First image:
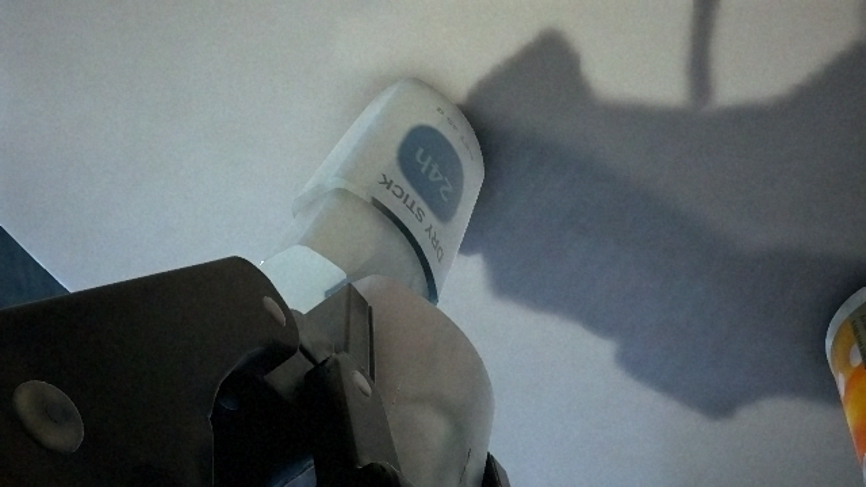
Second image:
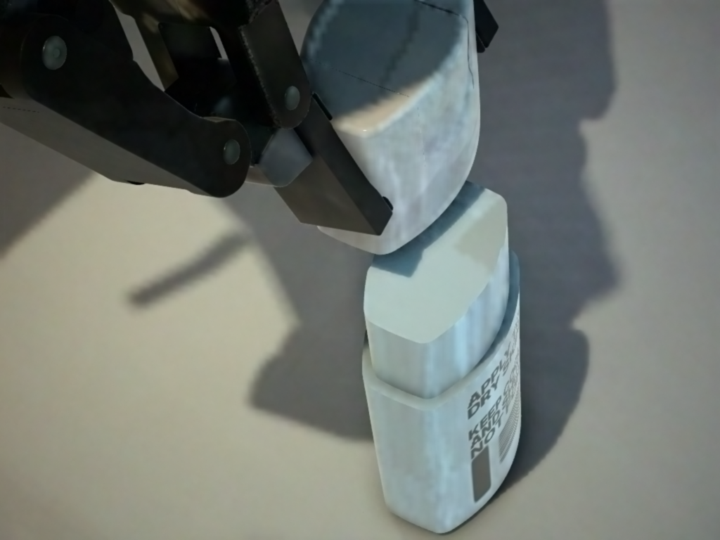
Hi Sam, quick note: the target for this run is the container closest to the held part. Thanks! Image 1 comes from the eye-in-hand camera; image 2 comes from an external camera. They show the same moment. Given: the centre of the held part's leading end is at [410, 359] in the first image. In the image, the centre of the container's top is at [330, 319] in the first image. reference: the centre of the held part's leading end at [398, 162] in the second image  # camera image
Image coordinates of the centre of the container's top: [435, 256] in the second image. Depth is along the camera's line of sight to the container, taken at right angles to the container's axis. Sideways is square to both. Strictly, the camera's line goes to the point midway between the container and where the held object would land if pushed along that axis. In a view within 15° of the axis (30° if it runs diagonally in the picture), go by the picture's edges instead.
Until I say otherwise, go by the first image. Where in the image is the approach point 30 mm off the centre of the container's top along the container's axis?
[279, 411]
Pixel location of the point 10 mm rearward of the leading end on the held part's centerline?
[399, 390]
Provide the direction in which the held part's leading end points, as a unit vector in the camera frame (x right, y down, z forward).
[0.21, -0.53, 0.82]
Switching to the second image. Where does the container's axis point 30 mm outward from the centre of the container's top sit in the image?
[428, 182]
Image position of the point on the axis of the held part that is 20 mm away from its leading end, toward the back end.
[391, 109]
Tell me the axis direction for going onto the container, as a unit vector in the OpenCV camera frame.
[0.08, 0.48, 0.87]
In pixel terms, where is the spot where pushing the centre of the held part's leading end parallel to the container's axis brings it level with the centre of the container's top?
[399, 179]
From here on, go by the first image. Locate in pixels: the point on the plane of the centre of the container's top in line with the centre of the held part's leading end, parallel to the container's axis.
[417, 340]
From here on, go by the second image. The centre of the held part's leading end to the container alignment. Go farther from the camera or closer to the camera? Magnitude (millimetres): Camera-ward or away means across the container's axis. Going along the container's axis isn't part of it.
20.0 mm closer
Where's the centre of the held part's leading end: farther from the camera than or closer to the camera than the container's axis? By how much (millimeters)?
20.0 mm farther
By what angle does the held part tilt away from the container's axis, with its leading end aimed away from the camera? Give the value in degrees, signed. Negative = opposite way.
-1
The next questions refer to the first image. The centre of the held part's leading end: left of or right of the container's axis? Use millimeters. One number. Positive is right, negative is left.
+20.0
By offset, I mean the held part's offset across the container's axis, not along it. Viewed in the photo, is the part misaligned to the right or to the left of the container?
Right
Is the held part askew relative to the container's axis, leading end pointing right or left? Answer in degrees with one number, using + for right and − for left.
-1
